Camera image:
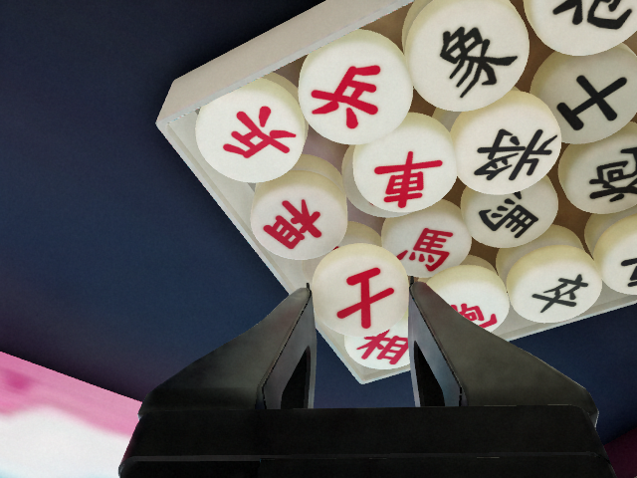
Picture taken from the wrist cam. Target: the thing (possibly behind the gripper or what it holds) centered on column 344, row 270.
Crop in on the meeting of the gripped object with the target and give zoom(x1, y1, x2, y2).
zoom(250, 110, 480, 340)
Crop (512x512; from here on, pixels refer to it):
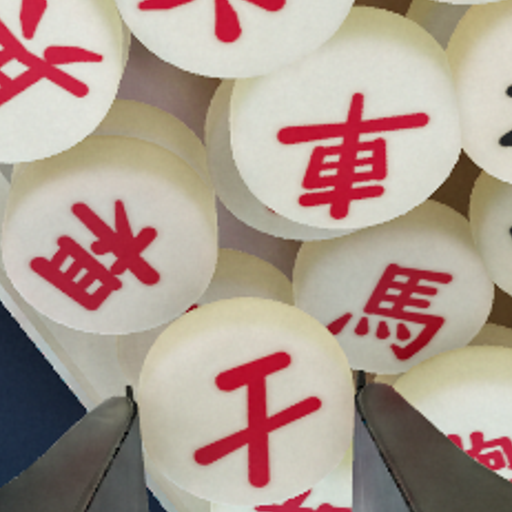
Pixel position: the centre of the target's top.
(211, 357)
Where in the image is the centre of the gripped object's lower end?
(245, 383)
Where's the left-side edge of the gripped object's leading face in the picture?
(140, 386)
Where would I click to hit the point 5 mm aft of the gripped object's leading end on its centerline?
(246, 405)
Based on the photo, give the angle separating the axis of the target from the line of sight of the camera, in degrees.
44 deg
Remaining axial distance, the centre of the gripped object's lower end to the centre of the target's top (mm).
15 mm
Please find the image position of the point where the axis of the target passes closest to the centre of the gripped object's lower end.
(213, 436)
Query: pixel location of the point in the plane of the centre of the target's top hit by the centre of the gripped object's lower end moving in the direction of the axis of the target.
(241, 305)
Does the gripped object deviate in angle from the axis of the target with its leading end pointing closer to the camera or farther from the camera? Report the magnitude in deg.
farther, 12 deg
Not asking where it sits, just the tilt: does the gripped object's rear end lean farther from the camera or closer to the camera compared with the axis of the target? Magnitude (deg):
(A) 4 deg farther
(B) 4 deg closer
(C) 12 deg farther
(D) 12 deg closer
D
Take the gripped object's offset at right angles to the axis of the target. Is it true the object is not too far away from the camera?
Yes
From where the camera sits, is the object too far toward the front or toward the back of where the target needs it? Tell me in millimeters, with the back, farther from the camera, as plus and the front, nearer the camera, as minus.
-9 mm
